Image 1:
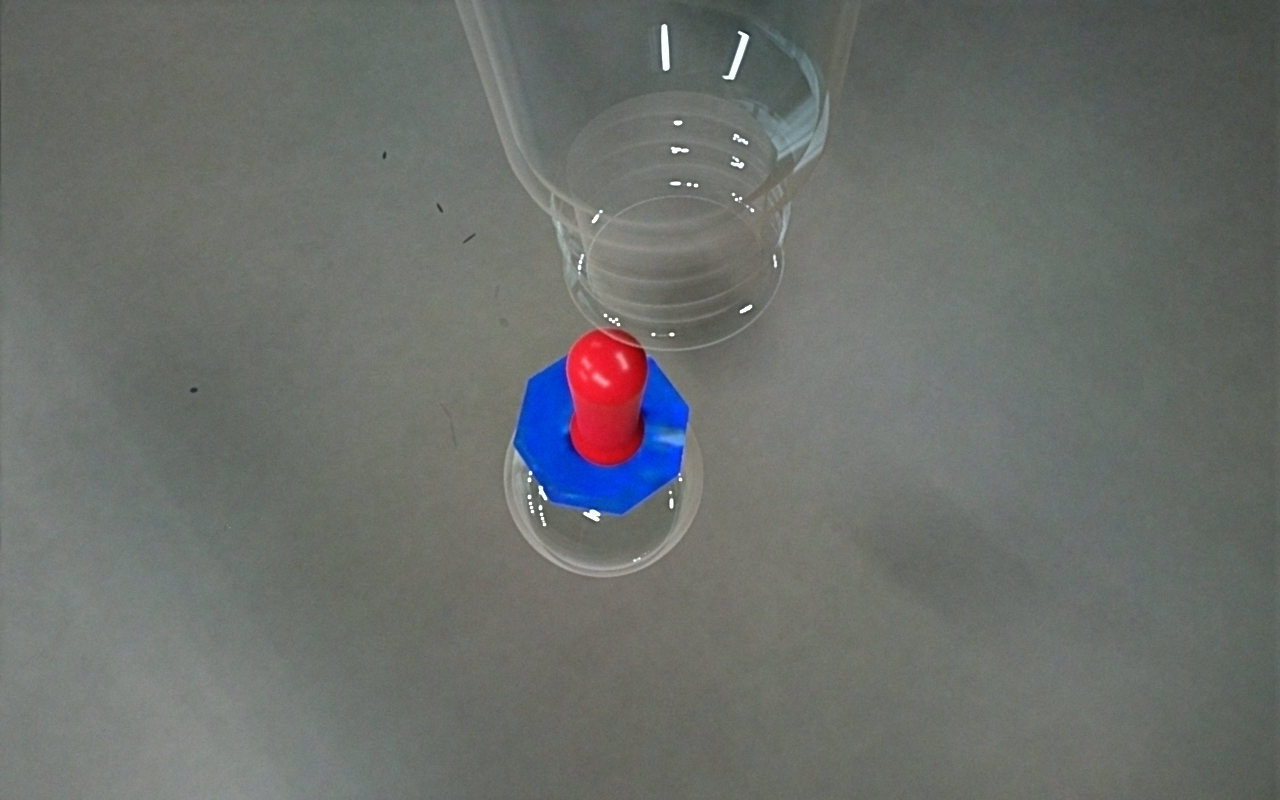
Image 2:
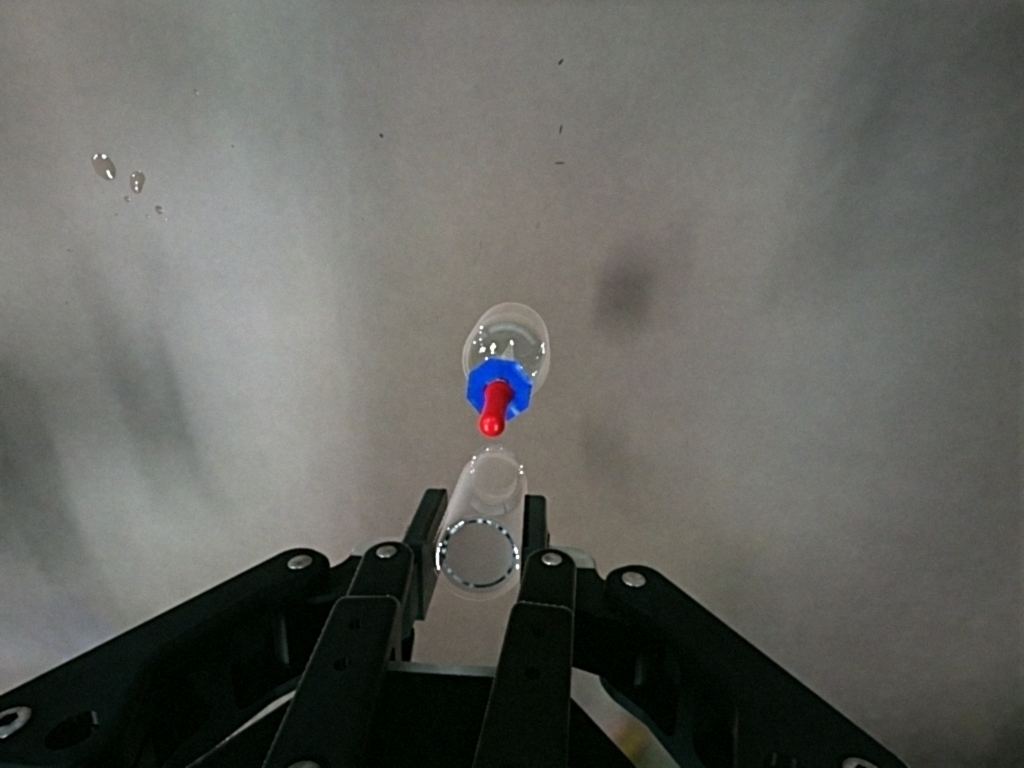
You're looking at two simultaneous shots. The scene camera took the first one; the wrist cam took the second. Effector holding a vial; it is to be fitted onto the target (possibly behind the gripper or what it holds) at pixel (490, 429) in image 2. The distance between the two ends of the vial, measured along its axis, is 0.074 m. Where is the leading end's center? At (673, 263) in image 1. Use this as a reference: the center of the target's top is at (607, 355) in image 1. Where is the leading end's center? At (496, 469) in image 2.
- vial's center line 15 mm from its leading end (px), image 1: (667, 149)
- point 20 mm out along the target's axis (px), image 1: (607, 292)
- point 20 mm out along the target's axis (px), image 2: (485, 451)
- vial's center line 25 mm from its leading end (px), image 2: (491, 491)
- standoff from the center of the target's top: 26.7 mm
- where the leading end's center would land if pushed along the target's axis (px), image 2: (502, 438)
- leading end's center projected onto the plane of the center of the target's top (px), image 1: (655, 355)

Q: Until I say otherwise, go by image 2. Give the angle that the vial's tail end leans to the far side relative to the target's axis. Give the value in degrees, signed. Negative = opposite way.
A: -13

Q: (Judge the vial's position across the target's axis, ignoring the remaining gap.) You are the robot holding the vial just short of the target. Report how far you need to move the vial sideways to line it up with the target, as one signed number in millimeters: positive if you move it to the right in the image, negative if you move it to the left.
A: -6.1 mm

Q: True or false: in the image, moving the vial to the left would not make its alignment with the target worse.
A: True

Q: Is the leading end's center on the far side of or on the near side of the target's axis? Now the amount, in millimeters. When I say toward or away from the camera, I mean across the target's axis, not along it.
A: far side, 3.6 mm

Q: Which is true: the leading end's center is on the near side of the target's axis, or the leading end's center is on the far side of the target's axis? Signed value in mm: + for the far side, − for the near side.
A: +3.6
